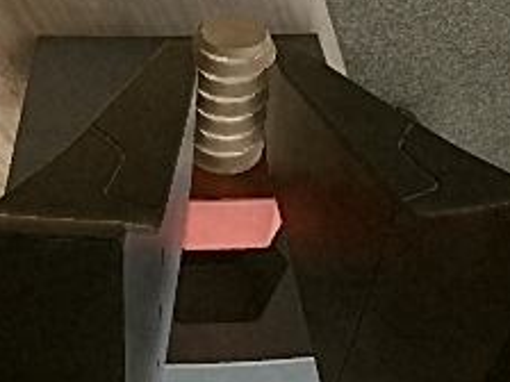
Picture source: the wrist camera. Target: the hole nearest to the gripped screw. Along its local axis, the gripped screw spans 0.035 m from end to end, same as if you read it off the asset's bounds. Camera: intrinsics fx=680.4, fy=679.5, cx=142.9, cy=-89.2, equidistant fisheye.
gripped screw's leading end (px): x=219, y=199
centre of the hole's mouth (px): x=214, y=265
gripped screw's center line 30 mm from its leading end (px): x=233, y=59
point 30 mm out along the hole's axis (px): x=224, y=174
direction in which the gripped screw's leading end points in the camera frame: [-0.01, 0.93, 0.37]
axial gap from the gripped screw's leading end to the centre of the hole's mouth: 2.56 cm
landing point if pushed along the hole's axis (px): x=210, y=274
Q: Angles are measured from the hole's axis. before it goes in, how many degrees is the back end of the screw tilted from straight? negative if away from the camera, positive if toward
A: -6°
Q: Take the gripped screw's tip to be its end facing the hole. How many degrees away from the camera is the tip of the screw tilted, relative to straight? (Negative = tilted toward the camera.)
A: -6°
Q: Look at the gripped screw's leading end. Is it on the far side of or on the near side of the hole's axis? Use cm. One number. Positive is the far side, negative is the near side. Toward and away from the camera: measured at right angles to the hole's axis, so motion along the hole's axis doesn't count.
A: -0.22
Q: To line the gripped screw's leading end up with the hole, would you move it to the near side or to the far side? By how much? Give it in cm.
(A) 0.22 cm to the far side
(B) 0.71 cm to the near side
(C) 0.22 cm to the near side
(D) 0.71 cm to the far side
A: A
